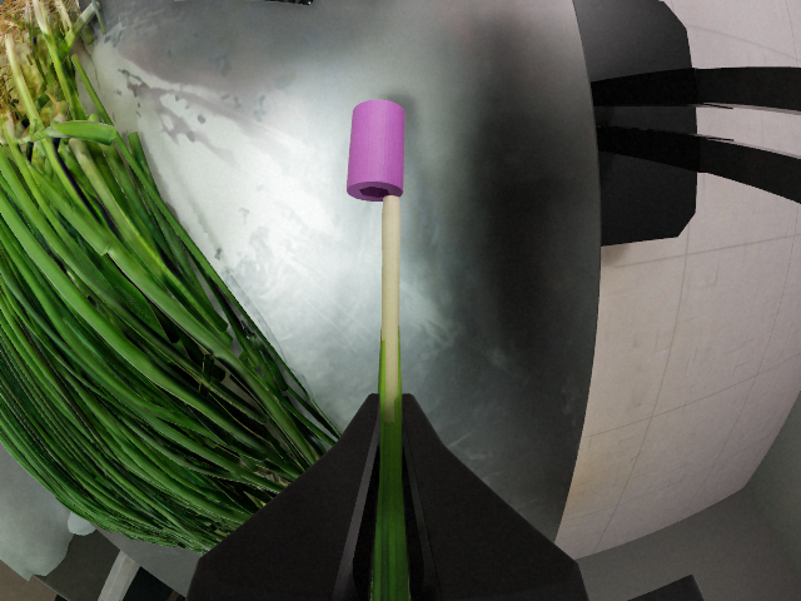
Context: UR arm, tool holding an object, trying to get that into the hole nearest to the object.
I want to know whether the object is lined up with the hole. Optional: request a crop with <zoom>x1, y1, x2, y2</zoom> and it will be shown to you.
<zoom>320, 100, 500, 280</zoom>
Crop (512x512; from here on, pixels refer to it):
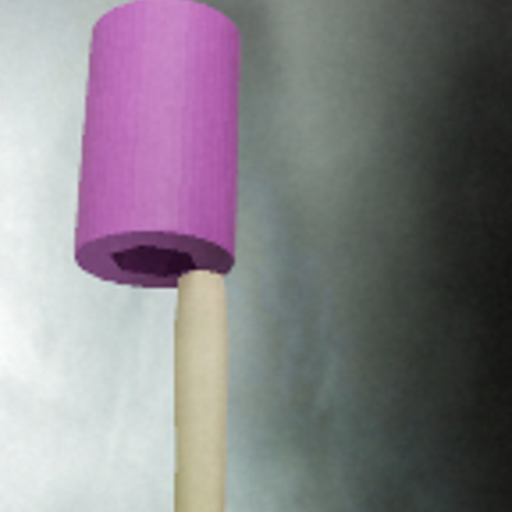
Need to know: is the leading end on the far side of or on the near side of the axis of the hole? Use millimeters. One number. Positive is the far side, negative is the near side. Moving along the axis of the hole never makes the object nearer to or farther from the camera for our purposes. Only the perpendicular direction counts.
-10.2
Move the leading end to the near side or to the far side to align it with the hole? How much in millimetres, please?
far side, 10.2 mm
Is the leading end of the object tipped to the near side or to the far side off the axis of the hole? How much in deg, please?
far side, 8 deg
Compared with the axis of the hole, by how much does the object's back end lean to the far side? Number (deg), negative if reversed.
-8
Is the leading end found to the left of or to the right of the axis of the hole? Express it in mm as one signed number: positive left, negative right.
-6.3
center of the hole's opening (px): (154, 261)
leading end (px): (202, 272)
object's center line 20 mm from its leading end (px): (201, 420)
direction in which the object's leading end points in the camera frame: [0.00, -0.98, 0.22]
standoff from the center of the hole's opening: 5.2 mm
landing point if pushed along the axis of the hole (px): (203, 234)
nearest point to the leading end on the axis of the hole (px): (152, 297)
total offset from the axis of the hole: 12.0 mm
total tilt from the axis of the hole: 9 deg
